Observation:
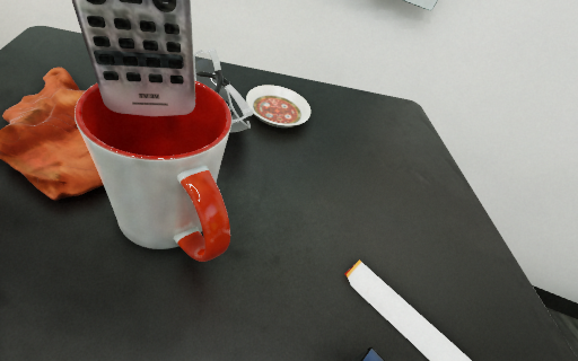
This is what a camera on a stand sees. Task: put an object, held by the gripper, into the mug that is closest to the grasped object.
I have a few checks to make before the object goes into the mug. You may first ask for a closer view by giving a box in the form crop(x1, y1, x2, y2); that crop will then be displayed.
crop(30, 0, 290, 260)
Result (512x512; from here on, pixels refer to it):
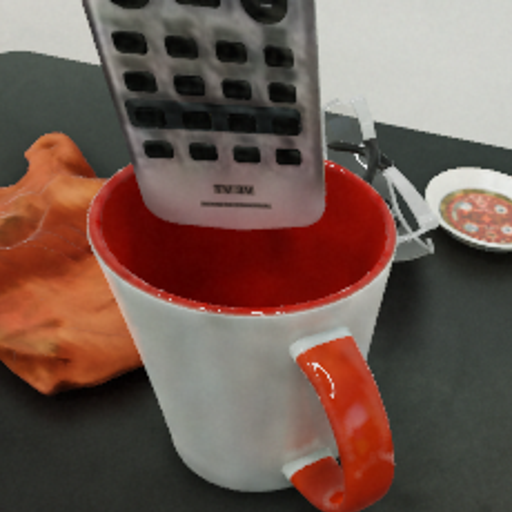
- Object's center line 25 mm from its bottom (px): [231, 141]
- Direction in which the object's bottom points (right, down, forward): [-0.17, 0.66, 0.73]
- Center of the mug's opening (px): [254, 215]
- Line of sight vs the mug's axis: 54°

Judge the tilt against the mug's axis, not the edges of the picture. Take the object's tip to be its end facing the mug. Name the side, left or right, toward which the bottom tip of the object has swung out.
right

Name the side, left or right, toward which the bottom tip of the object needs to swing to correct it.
left

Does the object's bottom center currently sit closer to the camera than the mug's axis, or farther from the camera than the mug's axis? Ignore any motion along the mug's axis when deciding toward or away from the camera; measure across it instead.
Closer
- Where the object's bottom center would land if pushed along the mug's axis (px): [246, 232]
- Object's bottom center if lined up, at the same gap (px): [253, 200]
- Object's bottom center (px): [245, 217]
